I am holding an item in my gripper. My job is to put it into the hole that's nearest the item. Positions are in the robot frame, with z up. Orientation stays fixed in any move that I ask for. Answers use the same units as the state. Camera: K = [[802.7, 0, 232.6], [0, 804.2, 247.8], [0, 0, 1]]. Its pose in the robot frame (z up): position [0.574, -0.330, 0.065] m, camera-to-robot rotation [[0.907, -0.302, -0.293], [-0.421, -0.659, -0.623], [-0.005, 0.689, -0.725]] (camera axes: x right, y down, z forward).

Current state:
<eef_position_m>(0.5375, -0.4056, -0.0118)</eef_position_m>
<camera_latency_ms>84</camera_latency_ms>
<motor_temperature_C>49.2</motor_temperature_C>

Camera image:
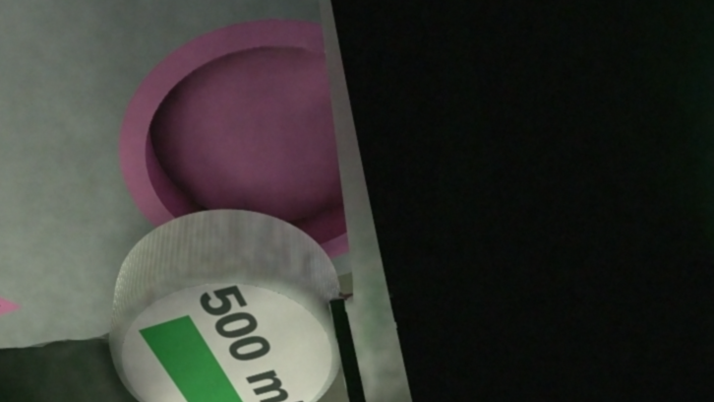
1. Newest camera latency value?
84 ms

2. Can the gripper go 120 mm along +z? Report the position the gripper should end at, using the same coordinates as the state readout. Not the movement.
(0.5375, -0.4056, 0.1082)
